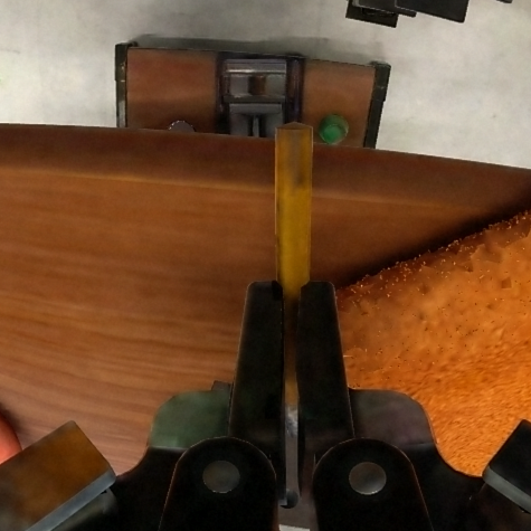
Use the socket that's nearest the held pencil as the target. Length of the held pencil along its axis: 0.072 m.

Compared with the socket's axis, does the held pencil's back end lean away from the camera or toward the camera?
Away

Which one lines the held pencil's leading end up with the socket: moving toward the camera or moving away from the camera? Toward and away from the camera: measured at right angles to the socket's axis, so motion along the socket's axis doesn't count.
Toward

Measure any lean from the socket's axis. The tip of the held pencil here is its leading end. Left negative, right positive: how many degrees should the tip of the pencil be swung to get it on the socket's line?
-5°
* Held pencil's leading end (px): (294, 433)
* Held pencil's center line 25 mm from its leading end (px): (293, 354)
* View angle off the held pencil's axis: 42°
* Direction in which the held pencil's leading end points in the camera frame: [-0.04, 0.95, 0.30]
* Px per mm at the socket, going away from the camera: 2.9
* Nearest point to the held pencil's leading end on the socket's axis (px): (294, 445)
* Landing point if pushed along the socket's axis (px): (287, 488)
